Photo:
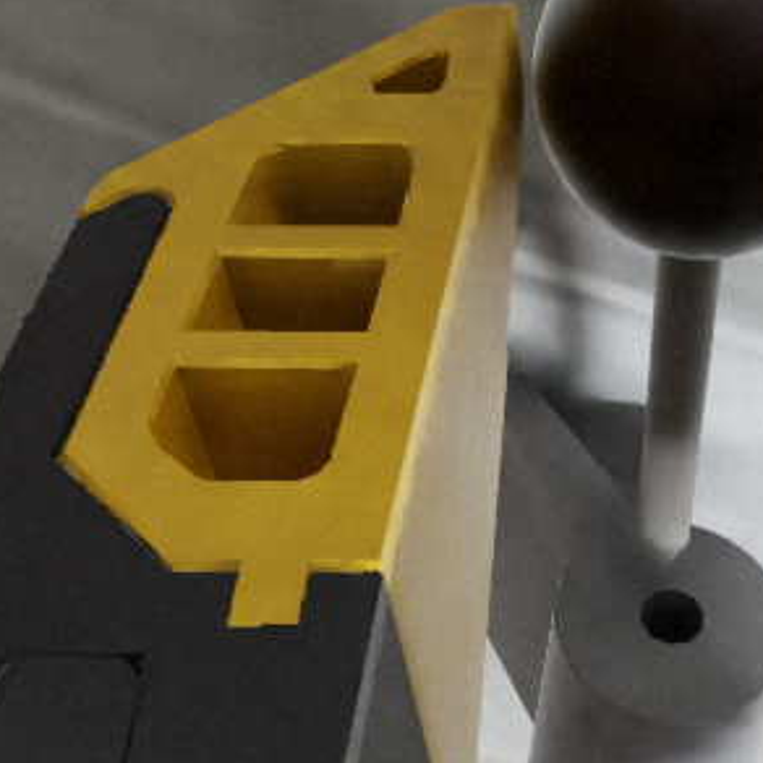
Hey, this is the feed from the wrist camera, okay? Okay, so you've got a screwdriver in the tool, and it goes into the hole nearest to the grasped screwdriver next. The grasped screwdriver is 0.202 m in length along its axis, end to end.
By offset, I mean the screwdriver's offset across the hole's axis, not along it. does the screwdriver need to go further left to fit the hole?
no
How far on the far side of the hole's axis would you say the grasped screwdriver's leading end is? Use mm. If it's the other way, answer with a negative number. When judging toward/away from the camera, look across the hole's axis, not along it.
6
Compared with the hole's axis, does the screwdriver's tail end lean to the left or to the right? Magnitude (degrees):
left, 2.0°
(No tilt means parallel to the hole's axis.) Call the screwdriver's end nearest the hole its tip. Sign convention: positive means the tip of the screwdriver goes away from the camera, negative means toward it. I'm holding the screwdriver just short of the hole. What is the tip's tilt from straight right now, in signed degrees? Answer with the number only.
15.6
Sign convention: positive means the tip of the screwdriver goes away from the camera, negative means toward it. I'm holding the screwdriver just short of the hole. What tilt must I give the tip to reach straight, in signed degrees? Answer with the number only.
-15.6
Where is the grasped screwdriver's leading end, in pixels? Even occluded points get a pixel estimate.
(660, 553)
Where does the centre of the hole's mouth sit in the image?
(672, 616)
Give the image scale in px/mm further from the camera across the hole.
7.2
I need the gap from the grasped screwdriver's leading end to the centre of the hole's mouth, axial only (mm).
3 mm
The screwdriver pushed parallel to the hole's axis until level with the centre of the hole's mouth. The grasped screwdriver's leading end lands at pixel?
(657, 568)
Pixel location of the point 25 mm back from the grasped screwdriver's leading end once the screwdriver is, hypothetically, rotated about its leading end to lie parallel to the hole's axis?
(690, 412)
